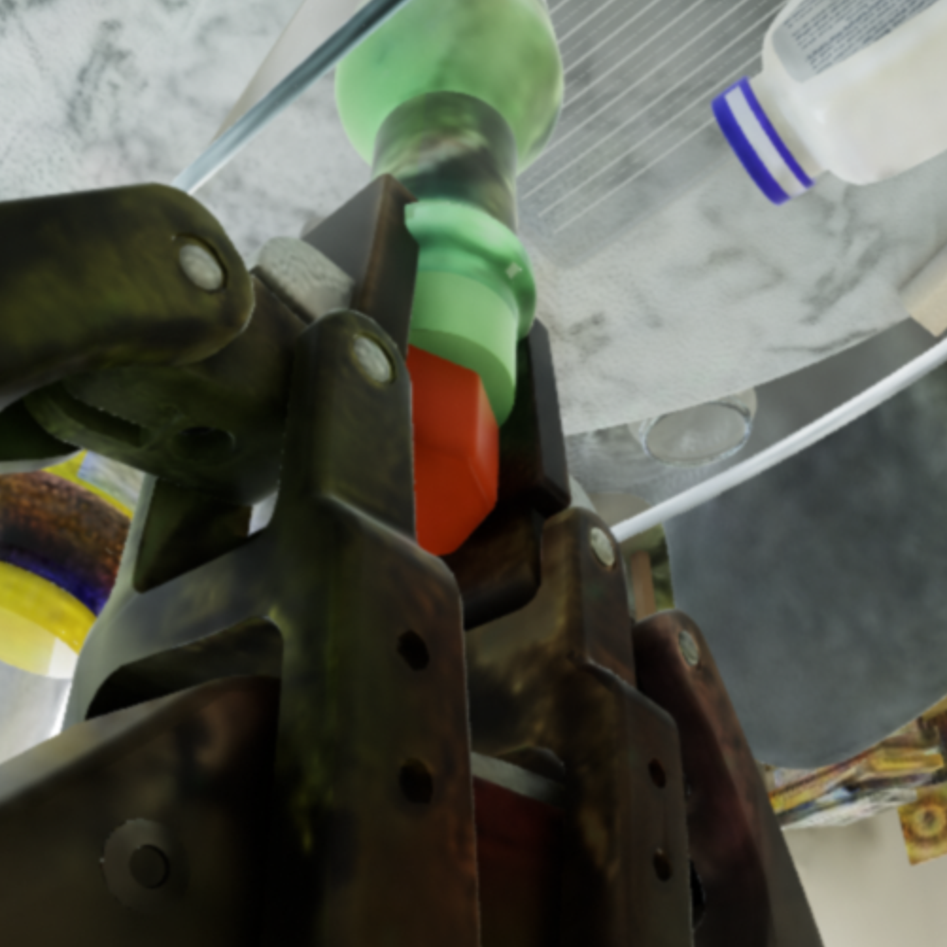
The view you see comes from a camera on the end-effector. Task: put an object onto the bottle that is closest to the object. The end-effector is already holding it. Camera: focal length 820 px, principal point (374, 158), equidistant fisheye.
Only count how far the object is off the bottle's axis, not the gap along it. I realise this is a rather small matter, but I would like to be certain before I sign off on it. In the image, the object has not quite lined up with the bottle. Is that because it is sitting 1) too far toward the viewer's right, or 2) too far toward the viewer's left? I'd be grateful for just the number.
2
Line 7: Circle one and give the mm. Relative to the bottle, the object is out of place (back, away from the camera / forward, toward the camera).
Back, away from the camera, 3.4 mm
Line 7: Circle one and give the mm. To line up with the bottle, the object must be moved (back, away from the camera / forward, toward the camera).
Forward, toward the camera, 3.4 mm
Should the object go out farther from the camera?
No
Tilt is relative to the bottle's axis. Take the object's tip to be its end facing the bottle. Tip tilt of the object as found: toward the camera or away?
As found, the tip is tilted 4° away from the camera.
